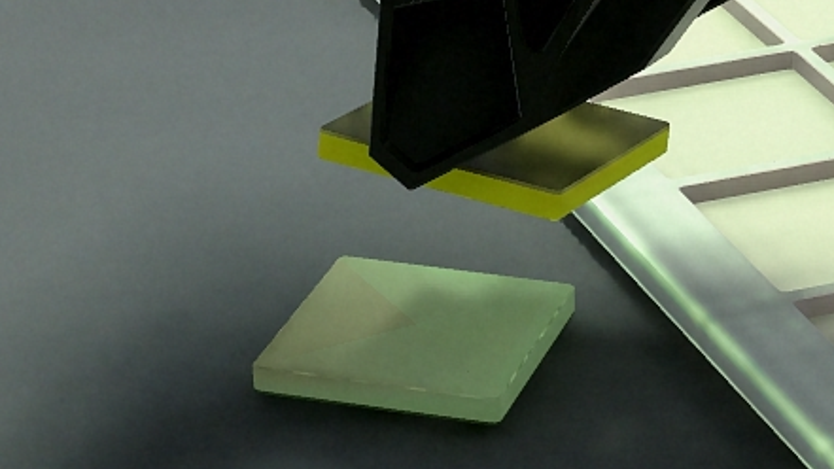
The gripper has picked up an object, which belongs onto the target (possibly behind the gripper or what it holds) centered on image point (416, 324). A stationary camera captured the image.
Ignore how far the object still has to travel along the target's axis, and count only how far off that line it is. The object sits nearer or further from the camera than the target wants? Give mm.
Nearer, 3.9 mm.
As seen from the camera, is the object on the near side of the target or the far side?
near
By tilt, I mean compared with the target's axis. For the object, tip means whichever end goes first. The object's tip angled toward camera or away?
toward
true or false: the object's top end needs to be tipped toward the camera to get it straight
true
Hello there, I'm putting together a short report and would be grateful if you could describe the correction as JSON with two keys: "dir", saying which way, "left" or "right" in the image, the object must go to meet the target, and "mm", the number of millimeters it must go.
{"dir": "left", "mm": 8.5}
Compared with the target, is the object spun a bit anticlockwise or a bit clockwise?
clockwise
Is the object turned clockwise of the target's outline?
Yes.
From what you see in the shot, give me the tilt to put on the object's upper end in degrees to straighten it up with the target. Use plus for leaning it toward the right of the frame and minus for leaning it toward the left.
-7°
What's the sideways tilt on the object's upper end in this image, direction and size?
Right, 7°
